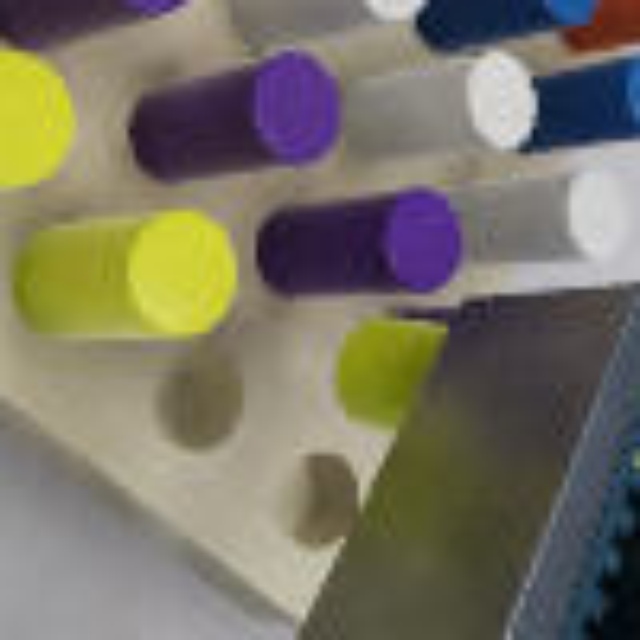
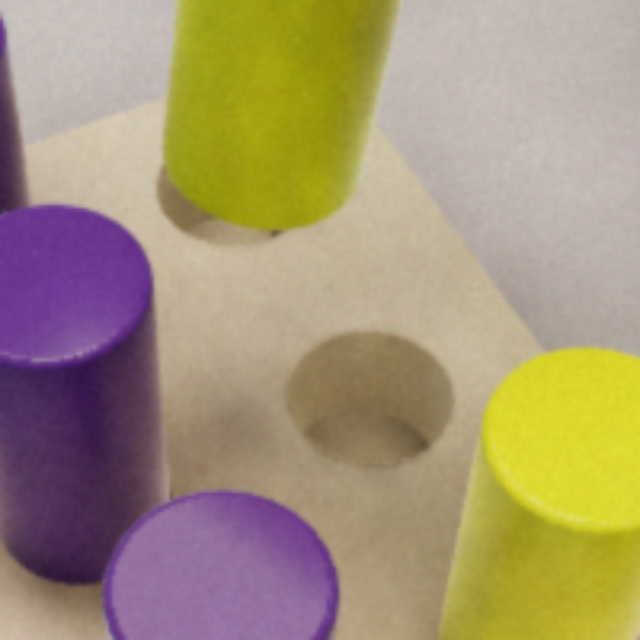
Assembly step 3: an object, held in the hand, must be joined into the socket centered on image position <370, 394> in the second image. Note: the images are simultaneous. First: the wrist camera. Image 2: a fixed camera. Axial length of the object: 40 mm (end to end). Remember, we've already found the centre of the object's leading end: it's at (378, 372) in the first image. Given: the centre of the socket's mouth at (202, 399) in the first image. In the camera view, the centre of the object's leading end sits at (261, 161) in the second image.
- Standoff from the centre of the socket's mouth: 27.4 mm
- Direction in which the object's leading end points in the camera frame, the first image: [-0.64, 0.02, 0.77]
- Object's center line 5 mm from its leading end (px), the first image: (402, 377)
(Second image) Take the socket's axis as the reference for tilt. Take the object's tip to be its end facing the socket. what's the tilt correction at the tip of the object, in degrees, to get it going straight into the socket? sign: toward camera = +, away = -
-4.1°
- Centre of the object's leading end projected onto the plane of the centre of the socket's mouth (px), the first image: (254, 369)
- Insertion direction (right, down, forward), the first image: [-0.70, 0.12, 0.71]
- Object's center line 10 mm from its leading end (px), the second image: (280, 48)
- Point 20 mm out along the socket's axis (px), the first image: (289, 404)
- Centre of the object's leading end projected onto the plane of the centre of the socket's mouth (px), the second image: (259, 389)
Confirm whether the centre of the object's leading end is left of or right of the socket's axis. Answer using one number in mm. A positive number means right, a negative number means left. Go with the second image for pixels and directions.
-9.4
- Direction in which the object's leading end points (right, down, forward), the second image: [-0.11, 0.55, 0.83]
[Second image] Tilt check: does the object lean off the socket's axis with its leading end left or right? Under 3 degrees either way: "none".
Left
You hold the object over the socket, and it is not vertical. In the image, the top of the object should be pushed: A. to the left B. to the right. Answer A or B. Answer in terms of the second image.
A
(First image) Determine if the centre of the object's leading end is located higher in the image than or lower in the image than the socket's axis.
Higher
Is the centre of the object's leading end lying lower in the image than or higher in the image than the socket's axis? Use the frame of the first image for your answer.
Higher
